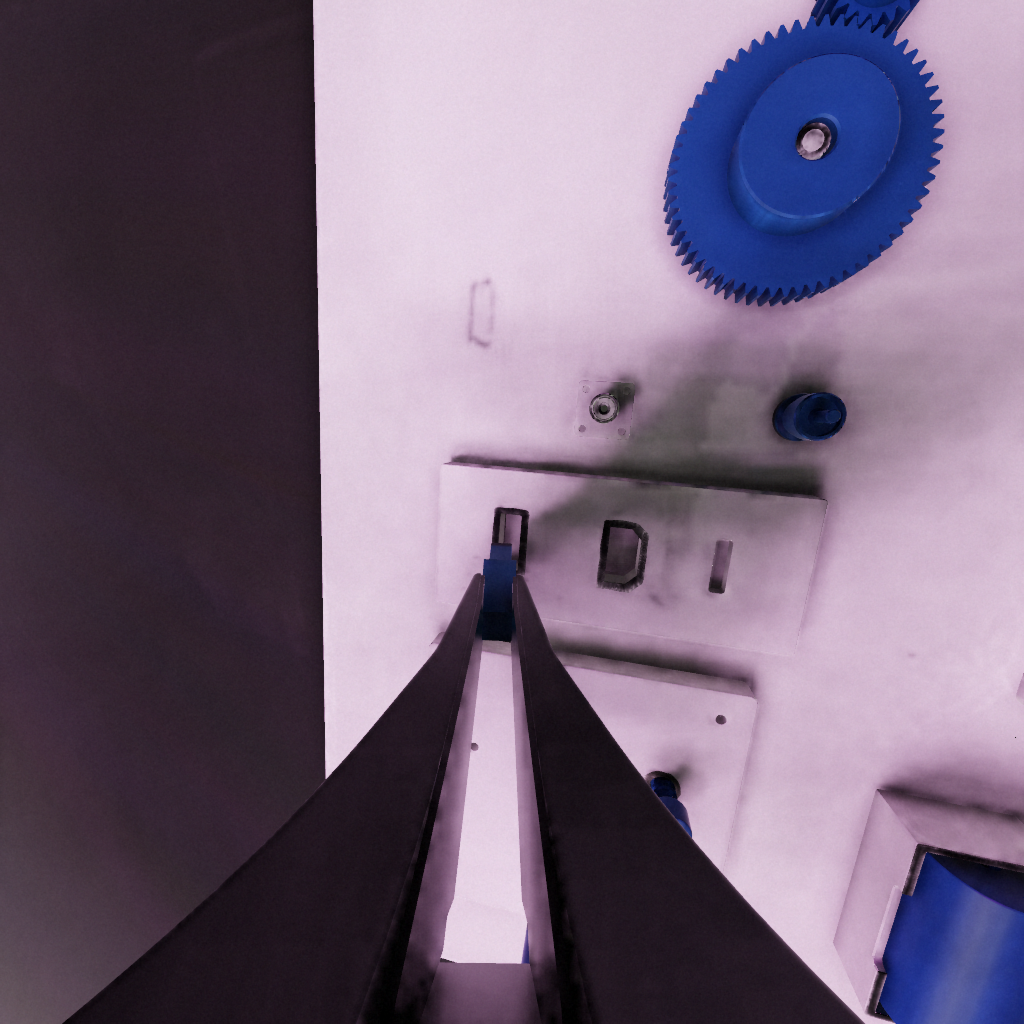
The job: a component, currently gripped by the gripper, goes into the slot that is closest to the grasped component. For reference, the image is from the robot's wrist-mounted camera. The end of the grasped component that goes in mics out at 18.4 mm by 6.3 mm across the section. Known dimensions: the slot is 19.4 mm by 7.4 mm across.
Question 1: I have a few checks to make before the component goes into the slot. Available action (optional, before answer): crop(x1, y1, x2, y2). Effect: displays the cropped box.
crop(360, 490, 560, 690)
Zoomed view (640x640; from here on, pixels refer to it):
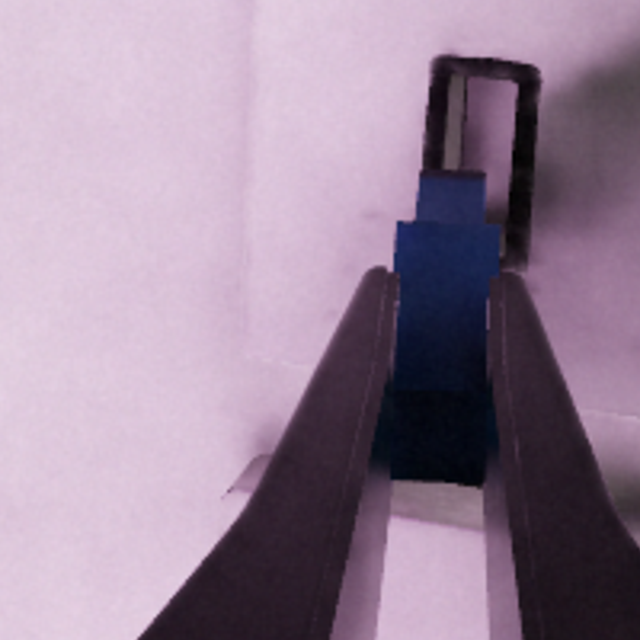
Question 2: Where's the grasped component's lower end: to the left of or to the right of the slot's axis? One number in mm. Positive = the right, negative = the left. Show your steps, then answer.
Leading end at [451, 250], slot at [476, 168]
Gap along the axis ≈ 9.8 mm
Pushed straight in, it lands at [471, 221]
Its miss has a component of 4.9 px to the left
Scale that way ≈ 9.4 px/mm
Offset = 4.9 / 9.4 = 0.5 mm
Answer: -0.5
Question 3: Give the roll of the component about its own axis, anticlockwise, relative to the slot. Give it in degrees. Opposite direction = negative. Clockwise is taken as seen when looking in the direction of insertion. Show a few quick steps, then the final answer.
Across its leading end, its midline runs from [419, 249] to [483, 251]
Matched to the slot, that would run from [419, 248] to [483, 251]
So it's rolled about 1° anticlockwise
Answer: 1
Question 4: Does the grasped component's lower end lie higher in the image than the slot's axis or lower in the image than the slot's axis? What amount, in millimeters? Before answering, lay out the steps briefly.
Leading end at [451, 250], slot at [476, 168]
Gap along the axis ≈ 9.8 mm
Pushed straight in, it lands at [471, 221]
Its miss has a component of 53.6 px toward the bottom of the picture
Scale that way ≈ 9.26 px/mm
Offset = 53.6 / 9.26 = 5.8 mm
Answer: 5.8 mm lower
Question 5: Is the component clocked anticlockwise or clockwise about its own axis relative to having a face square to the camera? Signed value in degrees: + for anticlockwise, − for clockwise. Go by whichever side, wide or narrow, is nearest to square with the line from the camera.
2
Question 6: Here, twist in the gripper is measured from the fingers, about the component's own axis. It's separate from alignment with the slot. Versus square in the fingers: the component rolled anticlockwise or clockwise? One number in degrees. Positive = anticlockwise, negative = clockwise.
0
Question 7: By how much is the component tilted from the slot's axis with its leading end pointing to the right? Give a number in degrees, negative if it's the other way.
-10
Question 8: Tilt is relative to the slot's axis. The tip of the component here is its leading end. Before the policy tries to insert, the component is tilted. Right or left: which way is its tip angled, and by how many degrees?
Left, 10 degrees
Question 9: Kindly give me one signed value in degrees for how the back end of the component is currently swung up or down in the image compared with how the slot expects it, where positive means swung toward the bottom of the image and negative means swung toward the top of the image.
+16°
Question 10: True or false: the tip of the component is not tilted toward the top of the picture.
False
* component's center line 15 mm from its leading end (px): [444, 346]
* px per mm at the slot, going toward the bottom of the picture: 9.3
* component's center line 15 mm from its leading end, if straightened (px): [413, 303]
